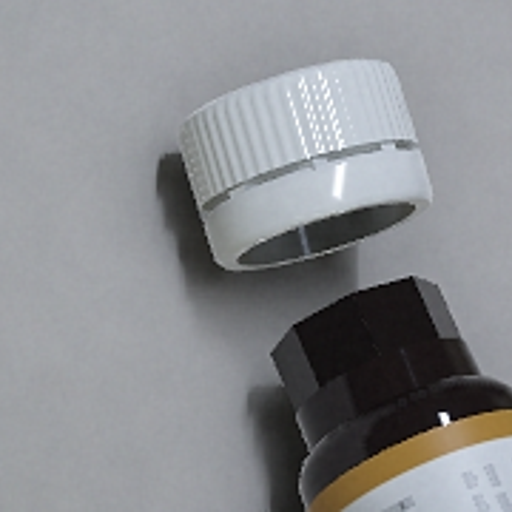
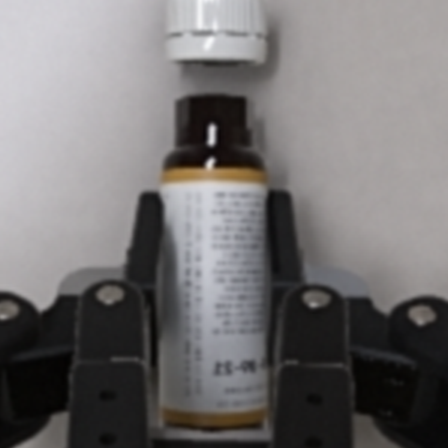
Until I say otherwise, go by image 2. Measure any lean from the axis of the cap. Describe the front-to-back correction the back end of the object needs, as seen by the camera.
Leaning away from the camera
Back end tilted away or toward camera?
toward
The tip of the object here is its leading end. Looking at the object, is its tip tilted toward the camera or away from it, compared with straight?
away
